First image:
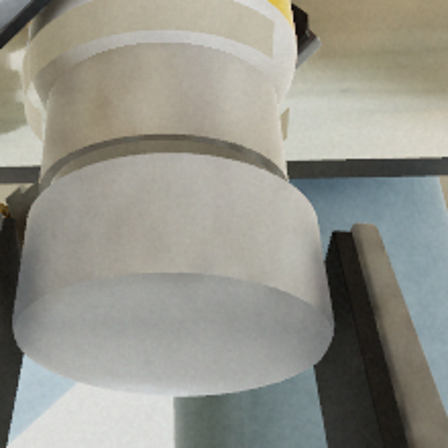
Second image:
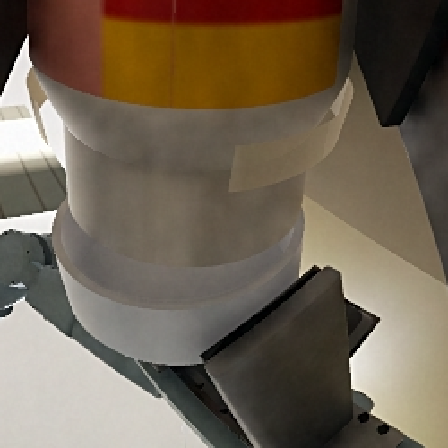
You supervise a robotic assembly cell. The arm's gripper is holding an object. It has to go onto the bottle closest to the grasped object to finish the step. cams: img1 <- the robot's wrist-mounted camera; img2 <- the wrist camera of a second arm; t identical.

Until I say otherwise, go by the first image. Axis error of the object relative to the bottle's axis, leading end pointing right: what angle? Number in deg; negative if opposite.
0
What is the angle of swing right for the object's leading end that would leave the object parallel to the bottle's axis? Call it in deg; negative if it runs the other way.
0
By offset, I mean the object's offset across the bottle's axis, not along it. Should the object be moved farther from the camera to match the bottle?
No
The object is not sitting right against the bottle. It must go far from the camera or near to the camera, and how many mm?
Near to the camera, by 1 mm.
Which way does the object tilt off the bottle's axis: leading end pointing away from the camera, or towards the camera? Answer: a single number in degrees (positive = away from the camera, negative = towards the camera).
6
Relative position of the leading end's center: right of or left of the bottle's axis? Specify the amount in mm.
right, 1 mm
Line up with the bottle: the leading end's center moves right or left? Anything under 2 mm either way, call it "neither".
neither
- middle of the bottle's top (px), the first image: (162, 198)
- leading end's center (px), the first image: (171, 236)
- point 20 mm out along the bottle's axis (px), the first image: (163, 306)
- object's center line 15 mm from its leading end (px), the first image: (171, 317)
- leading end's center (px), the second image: (176, 216)
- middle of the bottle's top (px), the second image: (185, 192)
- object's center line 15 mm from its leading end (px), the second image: (181, 264)
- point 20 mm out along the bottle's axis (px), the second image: (182, 262)
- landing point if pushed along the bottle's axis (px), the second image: (177, 190)
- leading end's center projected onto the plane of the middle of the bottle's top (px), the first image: (170, 200)
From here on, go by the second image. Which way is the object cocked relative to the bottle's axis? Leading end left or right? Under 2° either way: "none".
left
